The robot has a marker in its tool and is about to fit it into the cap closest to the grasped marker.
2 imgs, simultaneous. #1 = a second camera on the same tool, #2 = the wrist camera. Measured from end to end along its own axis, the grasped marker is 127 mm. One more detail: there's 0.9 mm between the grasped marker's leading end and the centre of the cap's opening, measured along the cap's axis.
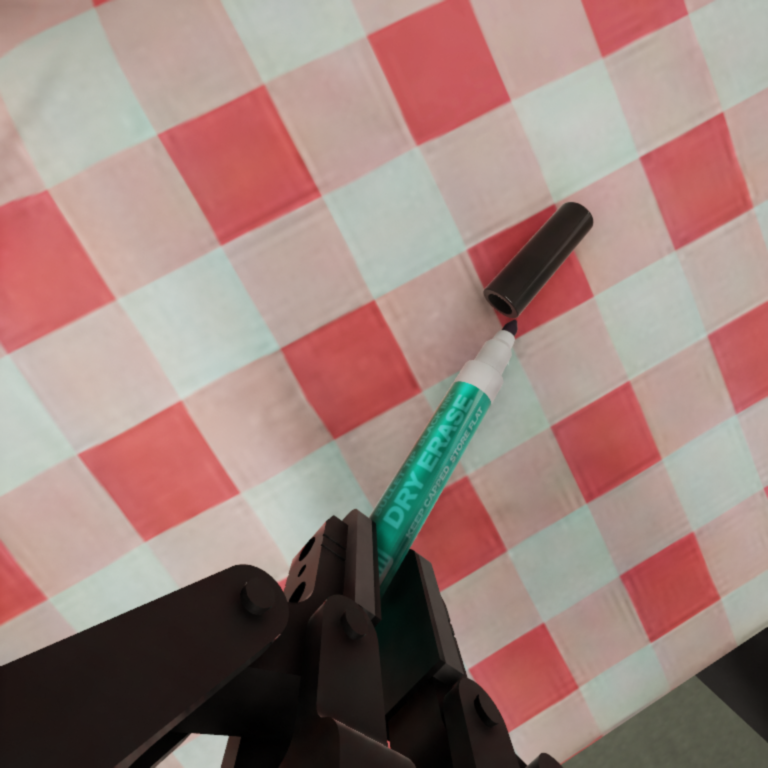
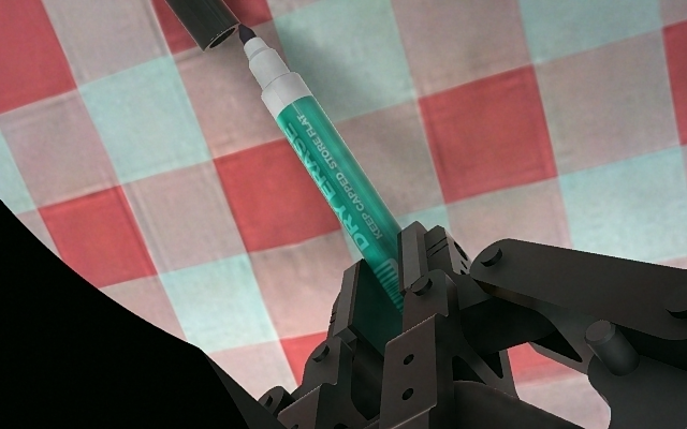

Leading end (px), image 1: x=515, y=320
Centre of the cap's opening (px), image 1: x=499, y=304
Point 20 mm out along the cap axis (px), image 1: x=464, y=343
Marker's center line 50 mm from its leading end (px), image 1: x=451, y=427
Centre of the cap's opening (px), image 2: x=222, y=38
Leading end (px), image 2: x=240, y=25
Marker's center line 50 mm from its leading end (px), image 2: x=318, y=144
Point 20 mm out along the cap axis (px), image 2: x=258, y=85
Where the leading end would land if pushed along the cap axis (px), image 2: x=238, y=22
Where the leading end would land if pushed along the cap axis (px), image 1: x=516, y=318
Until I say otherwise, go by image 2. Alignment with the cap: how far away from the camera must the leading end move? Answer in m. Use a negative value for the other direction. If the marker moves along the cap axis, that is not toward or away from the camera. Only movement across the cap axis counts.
0.004
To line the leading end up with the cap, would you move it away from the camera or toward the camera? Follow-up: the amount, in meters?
Away, 0.004 m
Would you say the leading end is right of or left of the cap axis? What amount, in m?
Right, 0.007 m
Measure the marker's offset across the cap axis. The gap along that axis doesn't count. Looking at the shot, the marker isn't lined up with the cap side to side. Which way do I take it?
Left
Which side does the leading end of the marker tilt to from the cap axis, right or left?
Right
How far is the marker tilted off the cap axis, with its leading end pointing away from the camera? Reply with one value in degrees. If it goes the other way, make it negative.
20.9
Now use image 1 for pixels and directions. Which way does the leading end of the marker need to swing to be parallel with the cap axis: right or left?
Right
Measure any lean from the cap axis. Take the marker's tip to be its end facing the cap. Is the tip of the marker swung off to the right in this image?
No.
